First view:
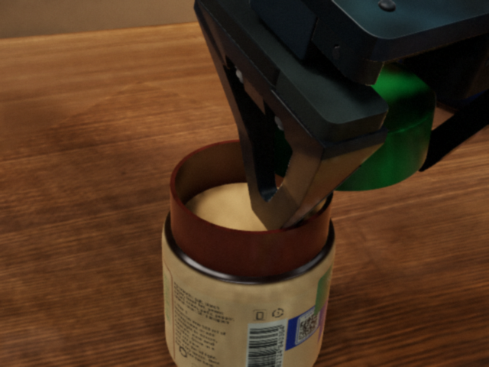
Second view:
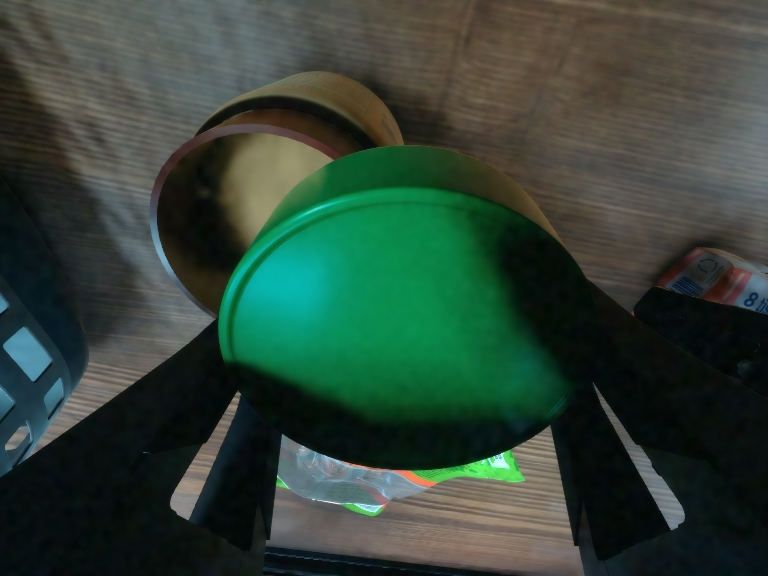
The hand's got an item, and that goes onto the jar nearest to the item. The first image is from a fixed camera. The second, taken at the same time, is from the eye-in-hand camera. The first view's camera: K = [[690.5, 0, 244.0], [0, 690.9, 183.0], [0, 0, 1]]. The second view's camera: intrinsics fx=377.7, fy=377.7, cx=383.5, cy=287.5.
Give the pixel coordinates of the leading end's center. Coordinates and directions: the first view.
(335,138)
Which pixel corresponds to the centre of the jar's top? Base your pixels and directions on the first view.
(251,182)
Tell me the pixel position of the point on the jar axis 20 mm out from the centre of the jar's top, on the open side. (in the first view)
(254,134)
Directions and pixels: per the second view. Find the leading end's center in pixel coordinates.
(403,299)
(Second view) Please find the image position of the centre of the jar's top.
(273,252)
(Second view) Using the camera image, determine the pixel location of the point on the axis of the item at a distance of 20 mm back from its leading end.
(403,364)
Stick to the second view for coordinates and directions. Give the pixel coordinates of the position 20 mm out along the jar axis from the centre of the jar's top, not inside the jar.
(246,300)
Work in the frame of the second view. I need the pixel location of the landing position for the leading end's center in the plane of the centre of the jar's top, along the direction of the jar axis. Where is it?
(403,269)
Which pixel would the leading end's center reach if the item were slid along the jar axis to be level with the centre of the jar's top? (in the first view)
(331,167)
